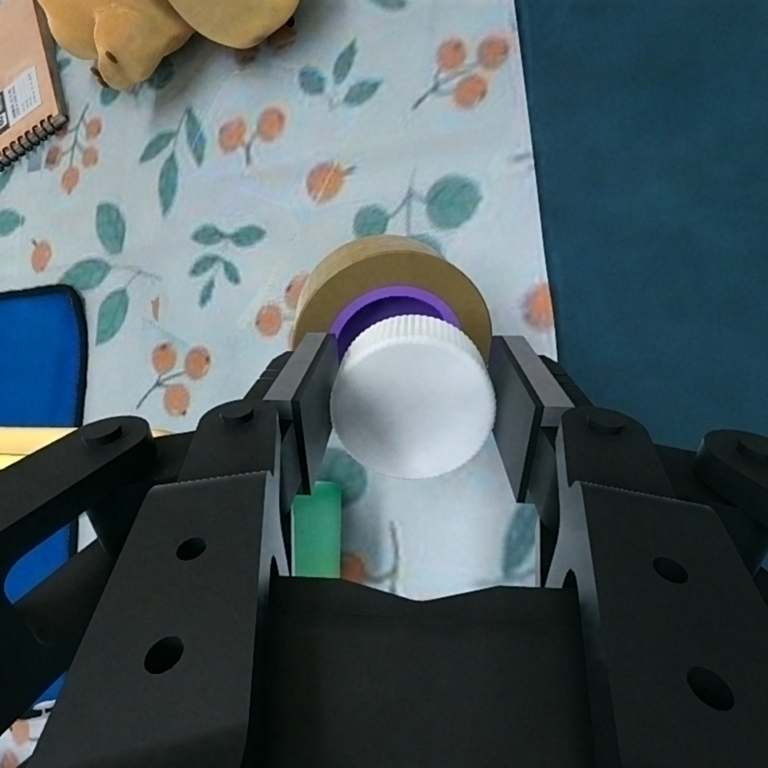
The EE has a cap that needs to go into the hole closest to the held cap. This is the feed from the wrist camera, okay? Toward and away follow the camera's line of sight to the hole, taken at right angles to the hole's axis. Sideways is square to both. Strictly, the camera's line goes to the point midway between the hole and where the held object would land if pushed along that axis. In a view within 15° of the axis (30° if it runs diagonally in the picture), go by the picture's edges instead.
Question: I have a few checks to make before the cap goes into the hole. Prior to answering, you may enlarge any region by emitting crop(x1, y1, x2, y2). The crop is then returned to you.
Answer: crop(270, 170, 570, 470)
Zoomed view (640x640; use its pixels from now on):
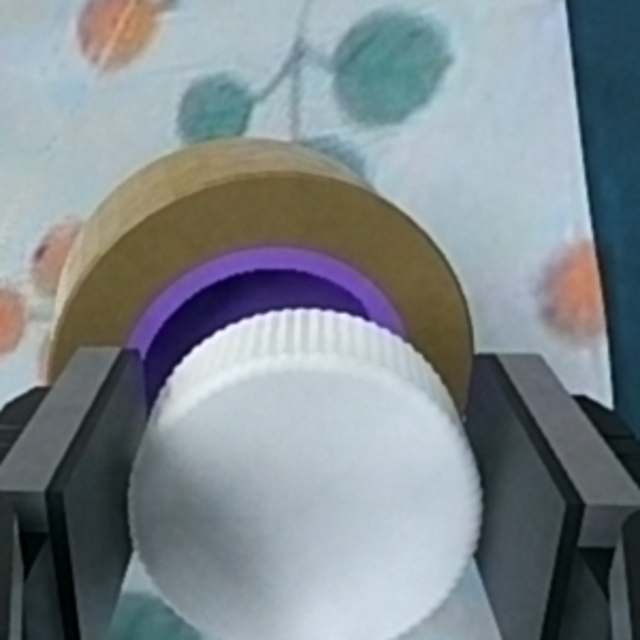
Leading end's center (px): [302, 460]
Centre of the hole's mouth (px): [267, 394]
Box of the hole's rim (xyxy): [137, 268, 393, 503]
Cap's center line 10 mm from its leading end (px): [302, 497]
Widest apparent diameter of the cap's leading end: 315 px
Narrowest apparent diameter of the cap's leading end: 281 px
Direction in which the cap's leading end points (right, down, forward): [0.06, -0.44, 0.90]
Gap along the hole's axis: 28 mm
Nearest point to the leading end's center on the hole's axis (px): [302, 484]
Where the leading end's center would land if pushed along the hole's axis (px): [266, 373]
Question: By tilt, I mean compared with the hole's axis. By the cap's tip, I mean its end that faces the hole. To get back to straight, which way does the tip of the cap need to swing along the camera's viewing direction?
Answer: Toward the camera
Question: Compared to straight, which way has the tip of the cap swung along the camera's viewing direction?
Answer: Away from the camera
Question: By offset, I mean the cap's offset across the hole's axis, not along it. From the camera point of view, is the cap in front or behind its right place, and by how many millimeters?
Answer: In front, 4 mm
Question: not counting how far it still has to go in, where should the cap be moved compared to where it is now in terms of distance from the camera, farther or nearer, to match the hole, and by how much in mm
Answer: farther, 4 mm
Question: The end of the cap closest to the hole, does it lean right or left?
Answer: It leans right.
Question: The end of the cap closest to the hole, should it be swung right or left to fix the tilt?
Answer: It should be swung left.
